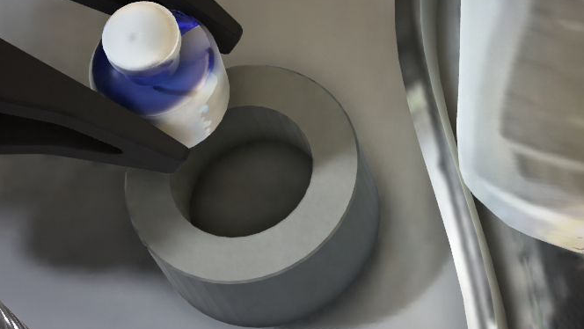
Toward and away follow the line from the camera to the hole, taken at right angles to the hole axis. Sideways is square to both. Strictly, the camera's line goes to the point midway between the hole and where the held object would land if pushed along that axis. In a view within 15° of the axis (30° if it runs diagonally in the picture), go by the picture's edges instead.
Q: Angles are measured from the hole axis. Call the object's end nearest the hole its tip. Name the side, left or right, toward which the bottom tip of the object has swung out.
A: left

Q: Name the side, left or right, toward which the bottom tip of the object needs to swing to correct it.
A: right

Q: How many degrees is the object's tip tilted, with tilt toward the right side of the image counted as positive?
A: -2°

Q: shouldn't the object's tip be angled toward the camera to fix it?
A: yes

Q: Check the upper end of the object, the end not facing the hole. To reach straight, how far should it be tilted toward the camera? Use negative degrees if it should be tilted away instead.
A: -4°

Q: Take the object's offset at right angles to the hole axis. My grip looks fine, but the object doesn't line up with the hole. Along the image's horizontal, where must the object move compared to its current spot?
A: To the right of it.

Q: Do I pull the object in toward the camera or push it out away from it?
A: Pull it in toward the camera, 18 mm.
